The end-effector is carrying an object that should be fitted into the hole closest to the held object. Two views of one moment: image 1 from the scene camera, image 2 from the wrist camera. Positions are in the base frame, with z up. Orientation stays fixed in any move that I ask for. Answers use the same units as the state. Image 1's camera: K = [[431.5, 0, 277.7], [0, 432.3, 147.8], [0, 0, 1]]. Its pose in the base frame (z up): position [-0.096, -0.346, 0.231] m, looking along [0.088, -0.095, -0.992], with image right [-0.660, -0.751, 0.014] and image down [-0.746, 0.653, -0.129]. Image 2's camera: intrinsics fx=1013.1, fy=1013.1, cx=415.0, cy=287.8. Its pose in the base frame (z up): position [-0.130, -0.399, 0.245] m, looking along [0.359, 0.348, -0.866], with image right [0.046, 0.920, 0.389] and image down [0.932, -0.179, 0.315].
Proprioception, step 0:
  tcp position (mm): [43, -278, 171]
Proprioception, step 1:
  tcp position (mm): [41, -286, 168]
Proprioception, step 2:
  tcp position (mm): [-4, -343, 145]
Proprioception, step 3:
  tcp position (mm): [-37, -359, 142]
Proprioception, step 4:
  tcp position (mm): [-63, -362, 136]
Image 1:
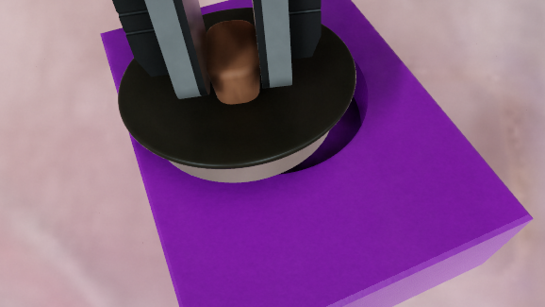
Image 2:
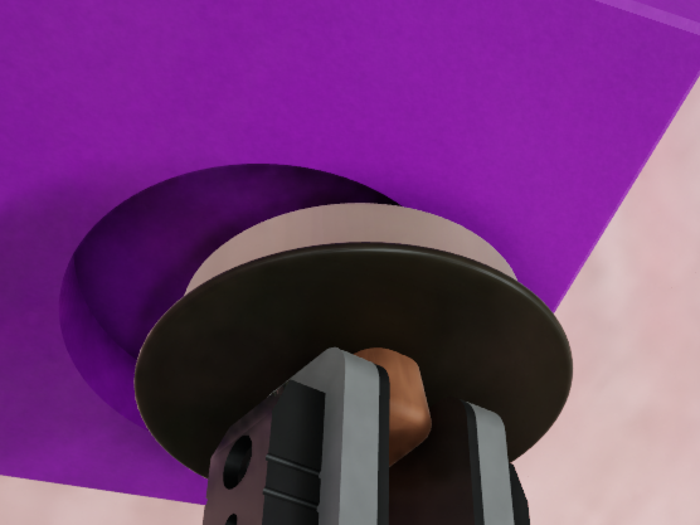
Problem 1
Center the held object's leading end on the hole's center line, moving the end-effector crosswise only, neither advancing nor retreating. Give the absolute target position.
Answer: [-59, -374, 130]
